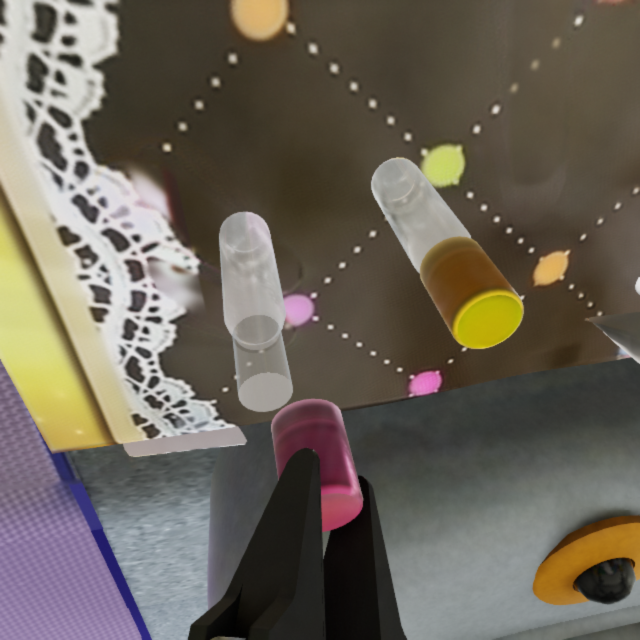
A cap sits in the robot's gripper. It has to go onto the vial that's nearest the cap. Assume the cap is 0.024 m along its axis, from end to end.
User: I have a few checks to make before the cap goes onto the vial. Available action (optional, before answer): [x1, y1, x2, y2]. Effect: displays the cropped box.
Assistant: [180, 320, 420, 560]
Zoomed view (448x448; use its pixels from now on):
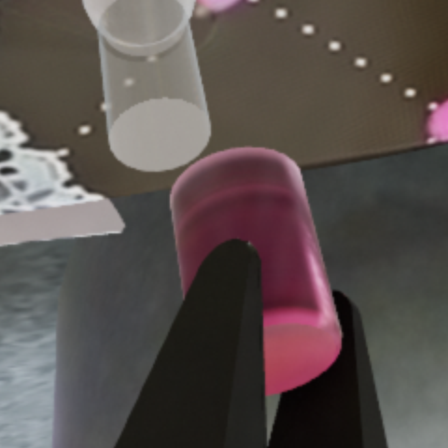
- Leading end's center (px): [236, 191]
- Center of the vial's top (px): [160, 135]
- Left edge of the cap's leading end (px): [170, 204]
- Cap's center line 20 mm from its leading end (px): [265, 332]
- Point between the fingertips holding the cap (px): [285, 262]
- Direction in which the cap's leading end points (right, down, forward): [-0.18, -0.66, 0.73]
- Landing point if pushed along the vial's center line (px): [232, 172]
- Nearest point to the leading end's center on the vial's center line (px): [163, 154]
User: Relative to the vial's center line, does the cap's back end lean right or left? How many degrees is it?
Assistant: Left, 1°
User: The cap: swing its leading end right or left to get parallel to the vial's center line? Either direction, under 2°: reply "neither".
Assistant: neither
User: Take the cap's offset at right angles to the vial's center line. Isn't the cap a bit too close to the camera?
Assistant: No
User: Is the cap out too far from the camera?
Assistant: Yes
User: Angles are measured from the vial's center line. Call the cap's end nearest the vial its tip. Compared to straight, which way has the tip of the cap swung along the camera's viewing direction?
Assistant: Toward the camera
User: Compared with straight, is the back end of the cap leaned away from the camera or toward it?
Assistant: Away from the camera
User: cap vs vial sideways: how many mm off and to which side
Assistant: 8 mm, right
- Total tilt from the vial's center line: 4°
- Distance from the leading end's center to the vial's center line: 12 mm
